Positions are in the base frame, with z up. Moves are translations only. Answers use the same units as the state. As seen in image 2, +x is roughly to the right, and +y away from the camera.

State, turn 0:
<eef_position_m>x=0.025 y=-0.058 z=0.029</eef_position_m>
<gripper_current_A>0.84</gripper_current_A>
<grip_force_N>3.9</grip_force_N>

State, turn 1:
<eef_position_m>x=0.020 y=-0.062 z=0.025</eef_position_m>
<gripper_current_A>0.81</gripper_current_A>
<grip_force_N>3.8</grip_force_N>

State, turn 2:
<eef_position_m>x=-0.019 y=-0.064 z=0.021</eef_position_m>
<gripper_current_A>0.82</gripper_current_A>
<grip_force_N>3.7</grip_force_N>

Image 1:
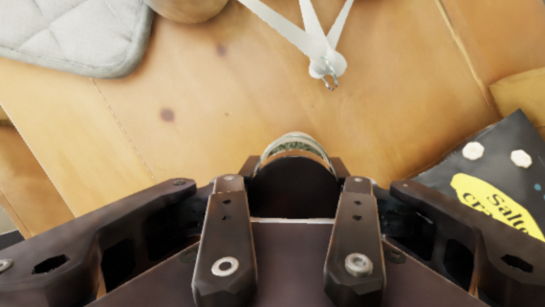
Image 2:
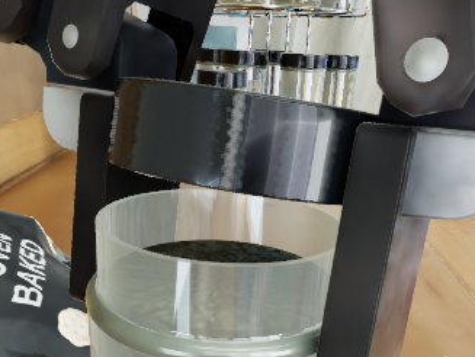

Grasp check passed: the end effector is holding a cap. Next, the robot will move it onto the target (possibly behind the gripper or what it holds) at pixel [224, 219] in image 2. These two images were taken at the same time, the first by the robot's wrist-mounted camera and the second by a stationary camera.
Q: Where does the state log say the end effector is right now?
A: x=-0.019 y=-0.064 z=0.021
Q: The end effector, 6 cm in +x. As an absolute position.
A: x=0.041 y=-0.064 z=0.021
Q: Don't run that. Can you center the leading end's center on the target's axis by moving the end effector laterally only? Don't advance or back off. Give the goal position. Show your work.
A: Now at x=-0.019 y=-0.064 z=0.021
Move by x=-0.004 y=-0.005 z=0.000
x: -0.019 - 0.004 = -0.023
y: -0.064 - 0.005 = -0.069
z: 0.021 + 0.000 = 0.021
Final answer: x=-0.023 y=-0.069 z=0.021
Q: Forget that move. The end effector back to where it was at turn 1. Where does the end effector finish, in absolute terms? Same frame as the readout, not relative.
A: x=0.020 y=-0.062 z=0.025
